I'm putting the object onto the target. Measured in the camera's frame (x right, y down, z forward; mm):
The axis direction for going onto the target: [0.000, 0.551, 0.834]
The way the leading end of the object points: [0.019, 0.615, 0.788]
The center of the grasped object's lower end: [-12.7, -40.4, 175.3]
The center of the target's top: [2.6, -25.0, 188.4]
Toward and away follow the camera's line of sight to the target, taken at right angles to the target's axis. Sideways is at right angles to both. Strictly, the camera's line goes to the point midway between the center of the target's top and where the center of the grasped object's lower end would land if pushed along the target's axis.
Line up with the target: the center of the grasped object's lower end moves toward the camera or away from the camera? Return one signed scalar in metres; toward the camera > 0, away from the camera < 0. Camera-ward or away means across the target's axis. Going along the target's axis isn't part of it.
0.0063
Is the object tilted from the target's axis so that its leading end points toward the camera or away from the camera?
Toward
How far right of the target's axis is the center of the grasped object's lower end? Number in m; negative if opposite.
-0.0151
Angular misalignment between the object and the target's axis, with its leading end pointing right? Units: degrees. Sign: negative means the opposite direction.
1
